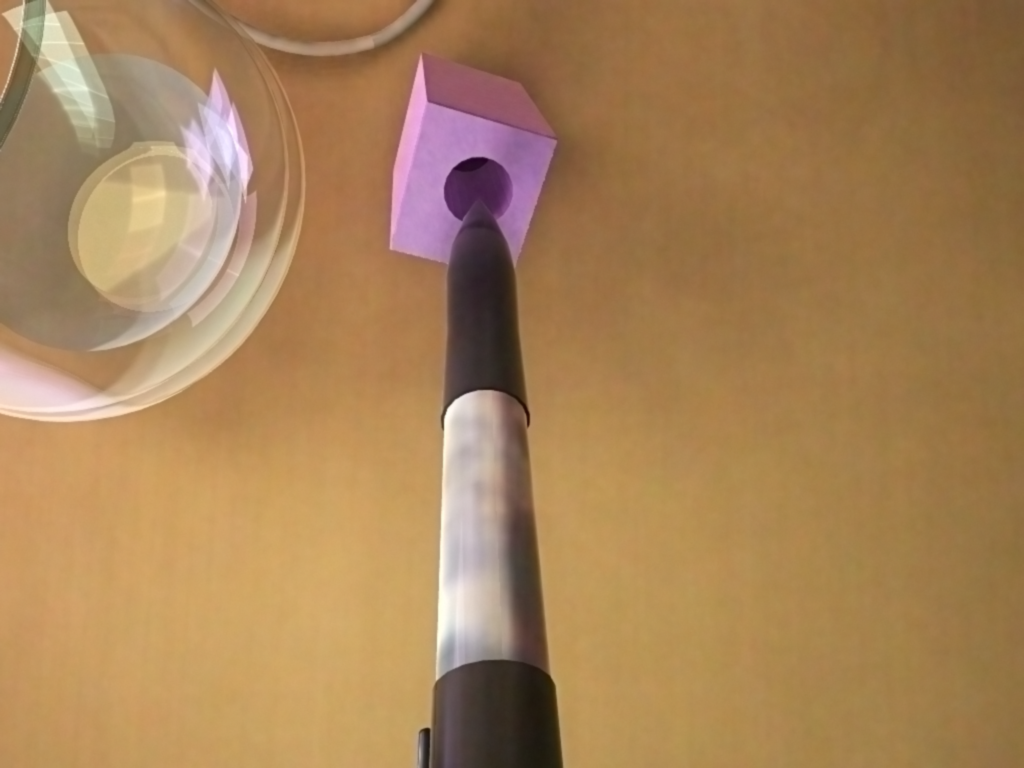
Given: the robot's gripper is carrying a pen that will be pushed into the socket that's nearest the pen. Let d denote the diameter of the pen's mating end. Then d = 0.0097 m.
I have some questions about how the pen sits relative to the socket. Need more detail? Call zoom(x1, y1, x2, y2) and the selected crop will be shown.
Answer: zoom(380, 90, 600, 310)
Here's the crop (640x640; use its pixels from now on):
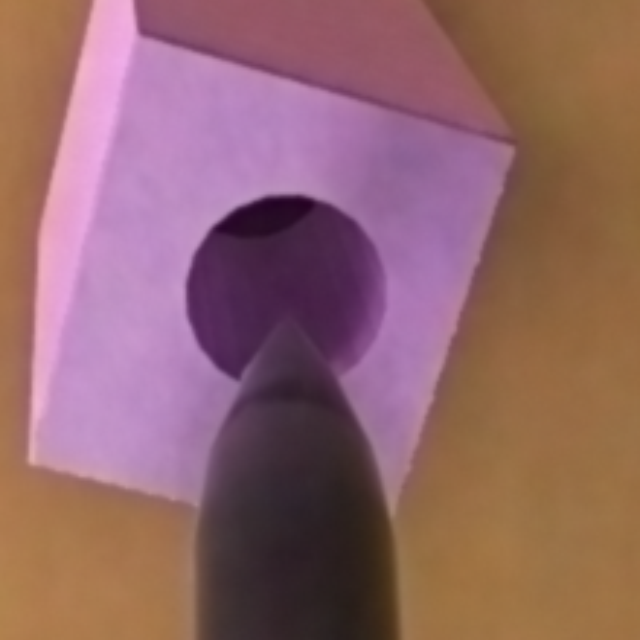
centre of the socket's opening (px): (286, 296)
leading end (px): (287, 333)
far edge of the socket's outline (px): (311, 390)
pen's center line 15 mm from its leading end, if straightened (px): (312, 429)
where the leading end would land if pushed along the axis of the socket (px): (278, 298)

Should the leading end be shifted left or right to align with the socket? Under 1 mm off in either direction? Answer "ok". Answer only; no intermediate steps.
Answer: ok

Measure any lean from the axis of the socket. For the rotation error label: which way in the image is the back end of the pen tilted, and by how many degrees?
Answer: Left, 6°

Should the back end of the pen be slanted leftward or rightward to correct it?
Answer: It should be slanted rightward.

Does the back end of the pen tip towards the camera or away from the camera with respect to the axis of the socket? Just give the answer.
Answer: away
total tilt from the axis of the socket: 10 deg
